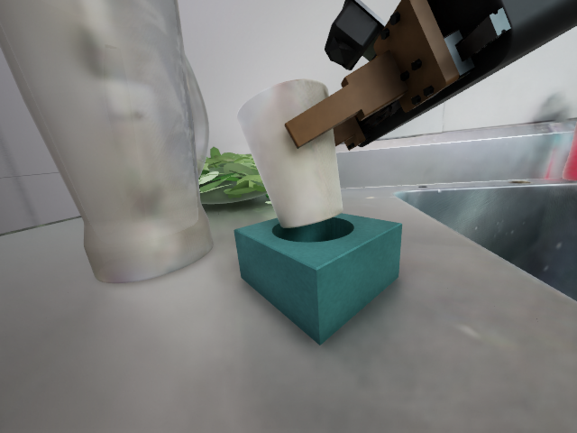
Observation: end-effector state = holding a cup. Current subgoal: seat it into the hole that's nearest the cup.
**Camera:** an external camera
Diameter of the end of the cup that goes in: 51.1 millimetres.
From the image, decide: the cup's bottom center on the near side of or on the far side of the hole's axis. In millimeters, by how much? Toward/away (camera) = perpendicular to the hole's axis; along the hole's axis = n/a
Can't tell exactly from this view: probably between 5.0 mm to the near side and 5.0 mm to the far side. I'd look again from closer, or from another side.
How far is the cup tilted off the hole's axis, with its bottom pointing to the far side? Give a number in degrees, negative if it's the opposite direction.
-7
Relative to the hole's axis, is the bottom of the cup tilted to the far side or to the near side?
near side
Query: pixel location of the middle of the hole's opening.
[312, 226]
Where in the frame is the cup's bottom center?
[311, 218]
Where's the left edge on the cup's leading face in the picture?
[281, 226]
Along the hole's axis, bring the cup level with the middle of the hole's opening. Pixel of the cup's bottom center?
[312, 226]
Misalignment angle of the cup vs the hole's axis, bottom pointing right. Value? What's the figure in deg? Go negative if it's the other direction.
12
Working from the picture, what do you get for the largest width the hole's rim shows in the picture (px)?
82
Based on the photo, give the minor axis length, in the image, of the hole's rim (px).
26
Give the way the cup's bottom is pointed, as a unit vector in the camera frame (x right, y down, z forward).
[0.27, 0.96, 0.10]
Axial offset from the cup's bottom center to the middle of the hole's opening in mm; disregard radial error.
5.9 mm
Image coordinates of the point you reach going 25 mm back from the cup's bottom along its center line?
[302, 183]
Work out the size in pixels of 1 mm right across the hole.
1.4
